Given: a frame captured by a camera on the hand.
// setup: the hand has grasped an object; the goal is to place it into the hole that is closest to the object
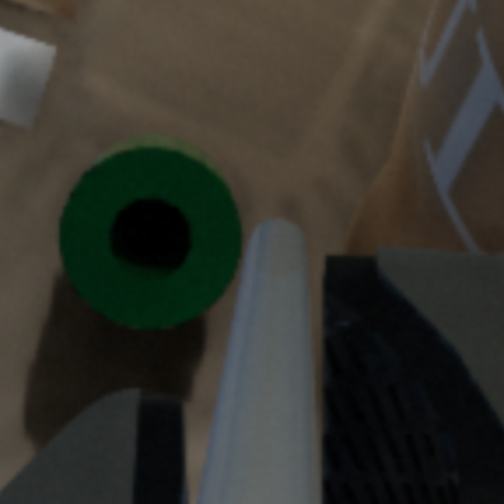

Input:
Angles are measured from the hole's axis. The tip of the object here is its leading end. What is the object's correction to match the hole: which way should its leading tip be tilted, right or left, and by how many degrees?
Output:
Left, 3 degrees
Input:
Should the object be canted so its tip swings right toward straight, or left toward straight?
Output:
Left
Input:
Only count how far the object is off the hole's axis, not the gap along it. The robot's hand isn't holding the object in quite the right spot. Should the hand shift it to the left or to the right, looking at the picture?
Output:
It should shift it to the left.
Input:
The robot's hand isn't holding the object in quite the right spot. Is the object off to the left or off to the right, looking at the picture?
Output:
It's off to the right.
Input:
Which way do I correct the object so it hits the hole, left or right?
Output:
left
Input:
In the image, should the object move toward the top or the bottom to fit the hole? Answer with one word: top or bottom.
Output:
bottom
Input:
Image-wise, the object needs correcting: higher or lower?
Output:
Lower
